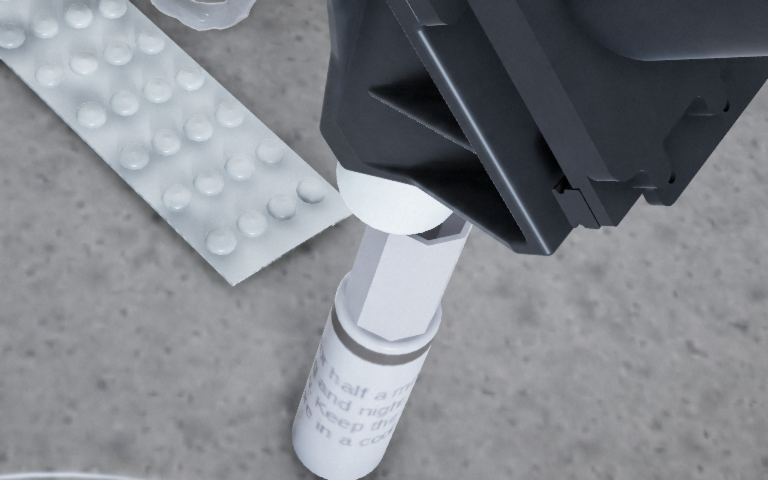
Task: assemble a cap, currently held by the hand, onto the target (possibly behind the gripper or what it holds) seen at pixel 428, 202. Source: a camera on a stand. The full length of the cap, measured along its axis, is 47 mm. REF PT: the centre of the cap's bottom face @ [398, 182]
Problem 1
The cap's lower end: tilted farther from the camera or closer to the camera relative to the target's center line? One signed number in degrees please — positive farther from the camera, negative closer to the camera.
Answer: 6.0
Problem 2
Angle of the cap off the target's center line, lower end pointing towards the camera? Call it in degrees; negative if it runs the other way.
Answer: -6.0
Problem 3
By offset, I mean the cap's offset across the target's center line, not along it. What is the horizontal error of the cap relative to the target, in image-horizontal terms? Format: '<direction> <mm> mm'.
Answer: left 8.2 mm
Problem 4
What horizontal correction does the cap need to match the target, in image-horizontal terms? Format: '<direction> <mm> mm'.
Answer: right 8.2 mm
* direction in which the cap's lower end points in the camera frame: [-0.15, 0.49, 0.86]
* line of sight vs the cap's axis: 32.5°
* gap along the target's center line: 4.0 mm
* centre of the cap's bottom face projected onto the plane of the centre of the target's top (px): [394, 192]
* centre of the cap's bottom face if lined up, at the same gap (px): [431, 193]
